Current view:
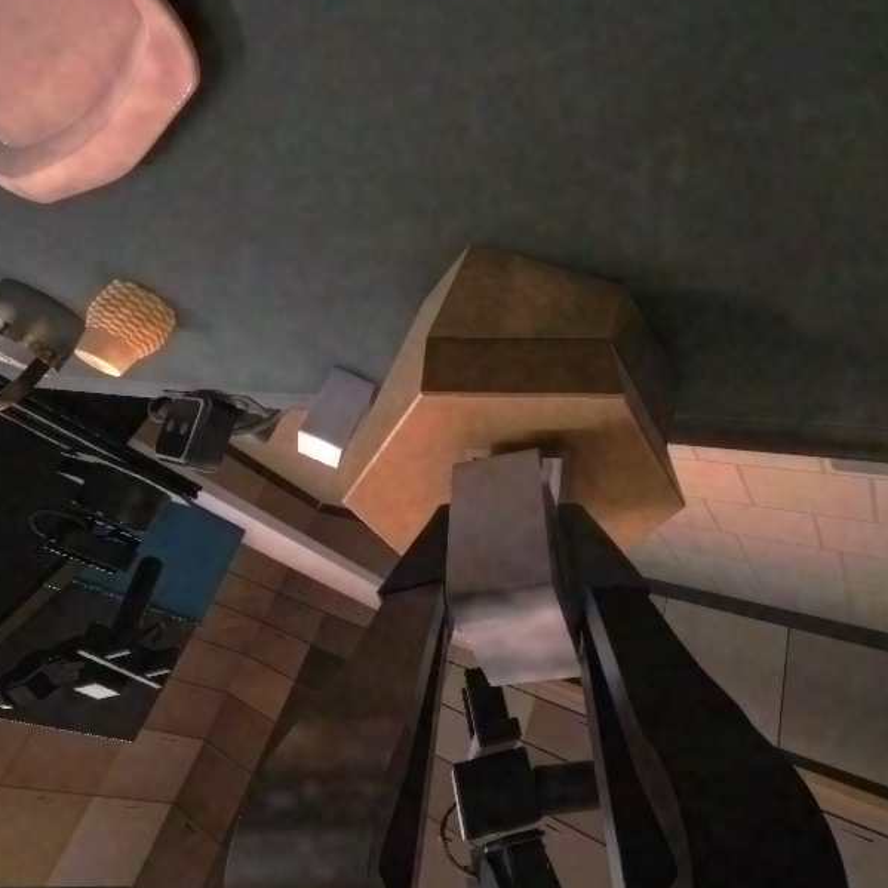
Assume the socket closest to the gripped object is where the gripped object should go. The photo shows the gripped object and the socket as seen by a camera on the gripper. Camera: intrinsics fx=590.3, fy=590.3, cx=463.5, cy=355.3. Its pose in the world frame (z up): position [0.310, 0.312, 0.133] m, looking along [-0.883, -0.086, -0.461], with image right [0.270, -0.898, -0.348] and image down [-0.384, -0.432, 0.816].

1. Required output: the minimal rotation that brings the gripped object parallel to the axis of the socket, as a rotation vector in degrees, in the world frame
[1, -2, -1]
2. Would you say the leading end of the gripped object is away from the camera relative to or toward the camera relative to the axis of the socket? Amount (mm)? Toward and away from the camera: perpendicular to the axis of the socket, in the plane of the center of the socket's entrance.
toward, 8 mm
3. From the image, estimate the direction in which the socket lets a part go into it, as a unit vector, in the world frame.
[-0.45, 0.19, -0.87]
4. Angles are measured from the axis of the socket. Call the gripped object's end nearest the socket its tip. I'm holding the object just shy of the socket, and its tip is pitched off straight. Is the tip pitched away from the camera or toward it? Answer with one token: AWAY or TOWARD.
AWAY
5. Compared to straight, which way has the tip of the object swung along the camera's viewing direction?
Away from the camera
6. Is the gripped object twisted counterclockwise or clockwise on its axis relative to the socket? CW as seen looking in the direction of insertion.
counterclockwise
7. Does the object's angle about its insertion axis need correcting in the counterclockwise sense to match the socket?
No.
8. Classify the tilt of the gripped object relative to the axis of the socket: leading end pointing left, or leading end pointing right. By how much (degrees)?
0°
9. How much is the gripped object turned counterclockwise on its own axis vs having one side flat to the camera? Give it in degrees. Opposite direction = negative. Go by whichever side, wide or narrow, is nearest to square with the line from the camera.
11
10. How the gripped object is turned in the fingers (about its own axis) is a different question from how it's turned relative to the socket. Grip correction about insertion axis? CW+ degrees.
+15°
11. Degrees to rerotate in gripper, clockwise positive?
+15°
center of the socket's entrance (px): [513, 505]
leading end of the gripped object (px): [512, 502]
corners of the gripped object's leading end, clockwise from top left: [452, 460], [537, 444], [565, 539], [490, 551]
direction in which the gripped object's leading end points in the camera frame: [0.03, -0.58, 0.81]
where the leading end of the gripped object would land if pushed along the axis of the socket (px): [511, 485]
